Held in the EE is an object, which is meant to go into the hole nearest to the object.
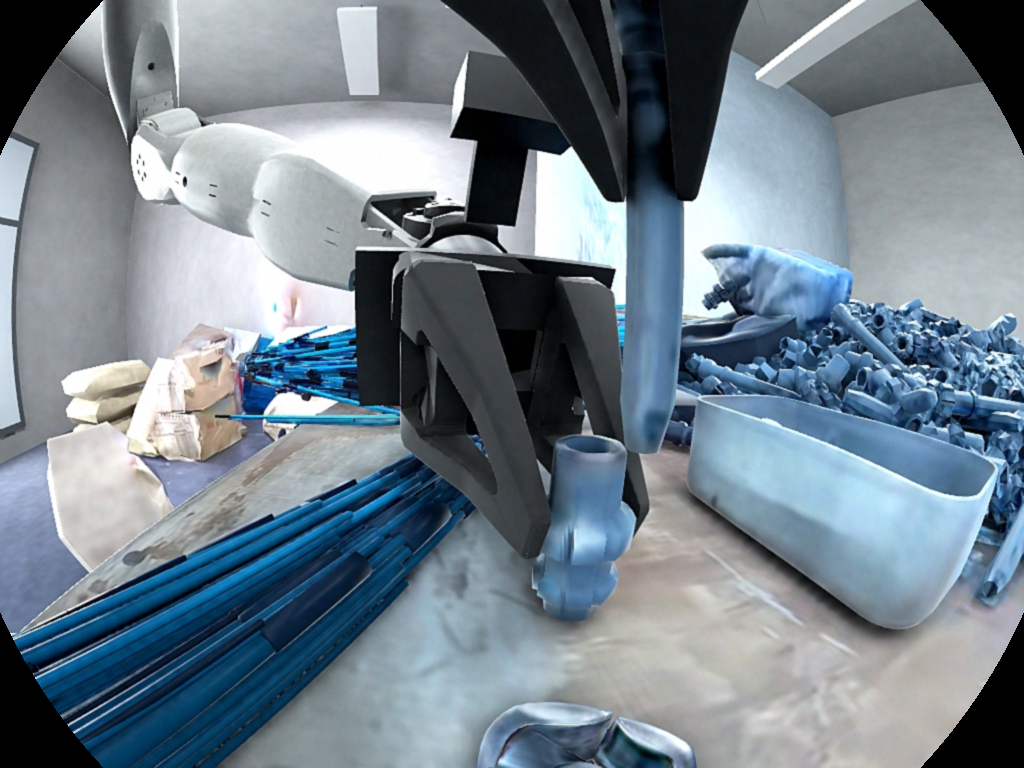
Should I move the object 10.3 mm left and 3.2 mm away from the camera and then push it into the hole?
Yes. It's already straight, so go ahead.
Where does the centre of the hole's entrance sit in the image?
(590, 444)
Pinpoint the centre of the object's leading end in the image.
(642, 447)
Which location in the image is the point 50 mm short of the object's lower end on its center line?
(654, 183)
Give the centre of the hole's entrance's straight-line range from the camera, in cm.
7.9 cm
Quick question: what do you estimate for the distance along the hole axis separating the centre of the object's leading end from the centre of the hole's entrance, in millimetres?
1.4 mm
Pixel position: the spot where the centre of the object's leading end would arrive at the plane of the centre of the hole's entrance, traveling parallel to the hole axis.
(641, 454)
